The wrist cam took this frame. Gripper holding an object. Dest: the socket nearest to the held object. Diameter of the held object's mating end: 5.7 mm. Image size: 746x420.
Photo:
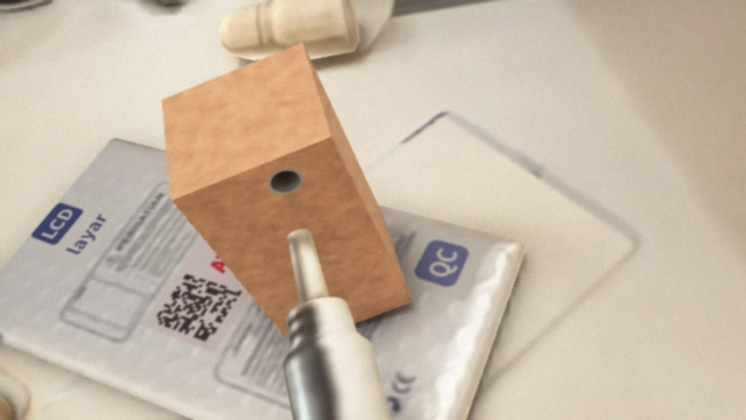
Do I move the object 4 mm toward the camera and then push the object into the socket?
Not yet. That move goes the wrong way. Swing the object's tail end 11 degrees toward the camera, pivoting on its leading end. Move the object 4 mm away from the camera. Then guide it straight in.
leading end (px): (299, 235)
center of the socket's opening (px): (285, 181)
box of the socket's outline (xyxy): [270, 170, 300, 192]
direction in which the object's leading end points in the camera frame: [-0.25, -0.84, 0.49]
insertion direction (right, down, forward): [-0.24, -0.73, 0.64]
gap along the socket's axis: 20 mm
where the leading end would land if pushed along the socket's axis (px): (283, 167)
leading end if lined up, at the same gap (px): (301, 249)
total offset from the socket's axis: 4 mm
